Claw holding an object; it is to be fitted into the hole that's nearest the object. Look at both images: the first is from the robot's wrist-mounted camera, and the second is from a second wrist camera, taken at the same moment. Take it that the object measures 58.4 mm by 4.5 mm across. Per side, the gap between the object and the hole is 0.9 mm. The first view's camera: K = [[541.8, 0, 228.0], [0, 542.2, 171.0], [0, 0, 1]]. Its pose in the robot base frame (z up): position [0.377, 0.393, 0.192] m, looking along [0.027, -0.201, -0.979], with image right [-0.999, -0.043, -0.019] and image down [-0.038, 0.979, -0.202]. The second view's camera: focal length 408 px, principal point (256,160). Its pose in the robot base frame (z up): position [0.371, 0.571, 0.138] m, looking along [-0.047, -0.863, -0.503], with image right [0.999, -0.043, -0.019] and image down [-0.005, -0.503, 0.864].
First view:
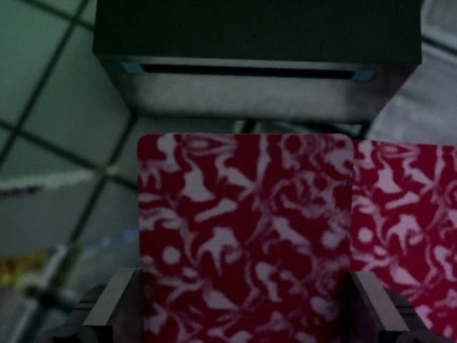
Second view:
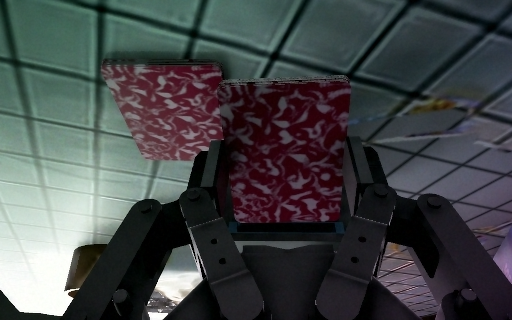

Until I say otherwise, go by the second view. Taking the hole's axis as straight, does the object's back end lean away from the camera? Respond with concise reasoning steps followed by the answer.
Leading end at (286,219)
50 mm back along its center line: (284,150)
If it were straight, that would be at (288,178)
The difference has a component of 31.0 px away from the camera
At about 1.83 px/mm, that's 31.0 / 1.83 = 16.9 mm
Its back end leans asin(16.9 / 50) = 20° that way, so its leading end points toward the camera
So: yes

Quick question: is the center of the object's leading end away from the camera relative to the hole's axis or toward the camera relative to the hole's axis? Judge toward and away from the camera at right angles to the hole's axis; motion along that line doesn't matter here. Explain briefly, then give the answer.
The second view: leading end at (286,219), hole at (286,227)
The first view: leading end at (245,132), hole at (247,71)
Let g be the gap along the axis, d the offset away from the second view's camera, and s the offset to the right in the second view
s ≈ 0.0 mm
In the second view it looks 4.6 mm out along the axis: 0.36 g + 0.93 d = 4.6
In the first view it looks 16.3 mm out along the axis: 0.93 g + 0.38 d - 0.03 s = 16.3
Solving: g = 18.4 mm, d = -2.2 mm
So: toward

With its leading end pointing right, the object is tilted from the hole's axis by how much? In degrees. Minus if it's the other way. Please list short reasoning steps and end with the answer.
Leading end at (286,219)
50 mm back along its center line: (284,150)
If it were straight, that would be at (288,178)
The difference has a component of 5.6 px left
At about 2.11 px/mm, that's 5.6 / 2.11 = 2.7 mm
Its back end leans asin(2.7 / 50) = 3° that way, so its leading end points right
So: 3

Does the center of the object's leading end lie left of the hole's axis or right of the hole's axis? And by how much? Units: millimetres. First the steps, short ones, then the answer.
Leading end at (286,219), hole at (286,227)
Gap along the axis ≈ 18.5 mm
Pushed straight in, it lands at (285,230)
Its miss has a component of 0.1 px left
Scale that way ≈ 1.65 px/mm
Offset = 0.1 / 1.65 = 0.1 mm
So: left, 0.1 mm
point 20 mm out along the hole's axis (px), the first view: (244,140)
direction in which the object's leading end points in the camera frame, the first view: [0.00, -0.99, -0.15]
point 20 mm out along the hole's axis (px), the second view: (286,214)
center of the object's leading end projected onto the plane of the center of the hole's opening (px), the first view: (247,68)
